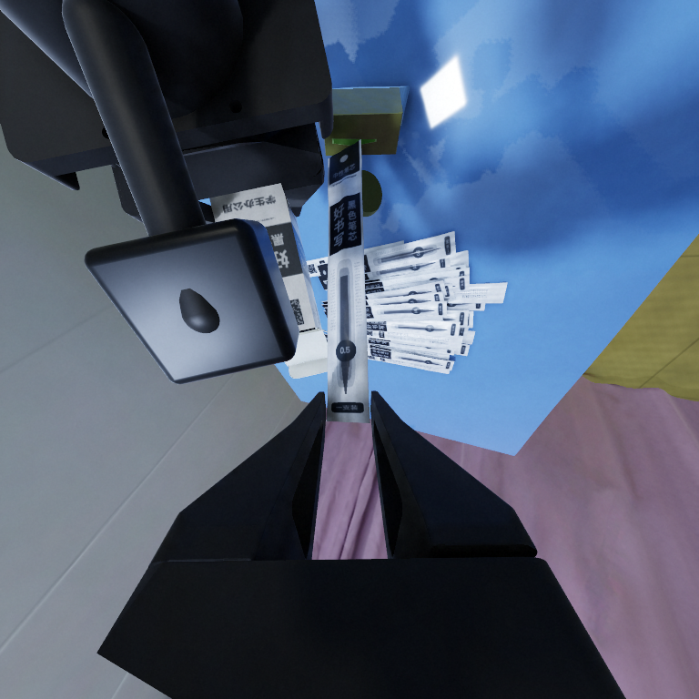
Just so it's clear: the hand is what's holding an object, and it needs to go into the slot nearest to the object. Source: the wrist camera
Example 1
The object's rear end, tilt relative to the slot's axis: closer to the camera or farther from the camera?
Farther
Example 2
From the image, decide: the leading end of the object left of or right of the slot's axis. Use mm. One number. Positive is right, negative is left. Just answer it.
-7.3
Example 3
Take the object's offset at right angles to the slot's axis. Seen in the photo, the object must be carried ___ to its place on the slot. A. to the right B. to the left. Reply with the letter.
A
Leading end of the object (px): (343, 149)
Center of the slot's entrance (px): (354, 142)
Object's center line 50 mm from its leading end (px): (344, 212)
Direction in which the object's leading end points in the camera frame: [-0.01, -0.98, 0.21]
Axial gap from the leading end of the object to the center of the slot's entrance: 6.9 mm
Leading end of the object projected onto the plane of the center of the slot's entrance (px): (343, 142)
